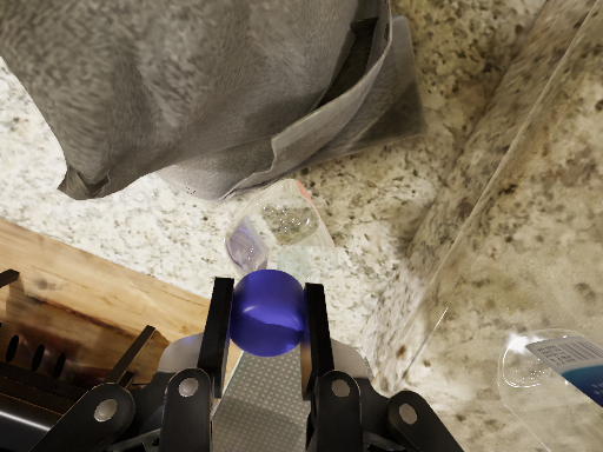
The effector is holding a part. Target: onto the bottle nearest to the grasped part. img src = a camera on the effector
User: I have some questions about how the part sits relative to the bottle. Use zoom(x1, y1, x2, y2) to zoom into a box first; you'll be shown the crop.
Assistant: zoom(220, 230, 340, 350)
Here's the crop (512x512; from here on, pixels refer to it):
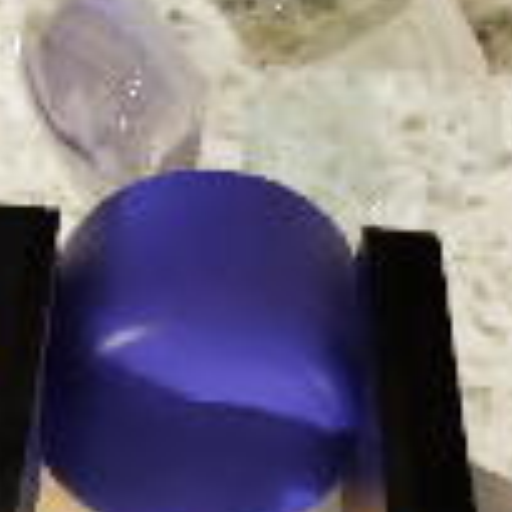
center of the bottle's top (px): (254, 226)
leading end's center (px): (208, 295)
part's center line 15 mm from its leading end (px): (201, 402)
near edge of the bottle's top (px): (263, 115)
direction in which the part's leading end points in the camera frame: [-0.05, -0.45, 0.89]
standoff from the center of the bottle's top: 12 mm
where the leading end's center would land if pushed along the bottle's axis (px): (214, 244)
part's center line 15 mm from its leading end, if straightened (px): (200, 370)
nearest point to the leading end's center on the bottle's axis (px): (252, 275)
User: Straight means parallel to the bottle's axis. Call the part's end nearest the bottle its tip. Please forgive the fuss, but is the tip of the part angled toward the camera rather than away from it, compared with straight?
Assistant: Yes
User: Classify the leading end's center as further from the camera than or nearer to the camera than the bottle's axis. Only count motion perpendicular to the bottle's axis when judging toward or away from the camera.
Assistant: further
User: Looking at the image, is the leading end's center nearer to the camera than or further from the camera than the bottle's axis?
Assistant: further
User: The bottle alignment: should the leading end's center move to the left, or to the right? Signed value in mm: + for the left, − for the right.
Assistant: -4
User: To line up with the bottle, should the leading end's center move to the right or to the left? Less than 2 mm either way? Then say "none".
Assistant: right
